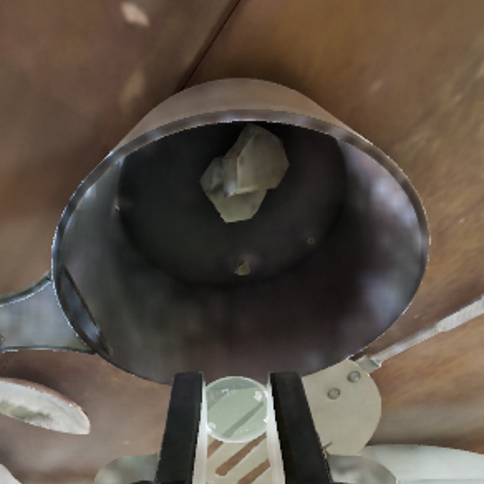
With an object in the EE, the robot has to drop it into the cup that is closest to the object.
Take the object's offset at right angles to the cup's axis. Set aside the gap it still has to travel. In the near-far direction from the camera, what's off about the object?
It's too far from the camera.
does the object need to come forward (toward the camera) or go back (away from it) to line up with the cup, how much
forward, 15.9 mm
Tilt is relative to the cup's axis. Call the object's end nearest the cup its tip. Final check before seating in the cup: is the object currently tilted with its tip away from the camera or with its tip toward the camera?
It is tilted with its tip 15° away from the camera.
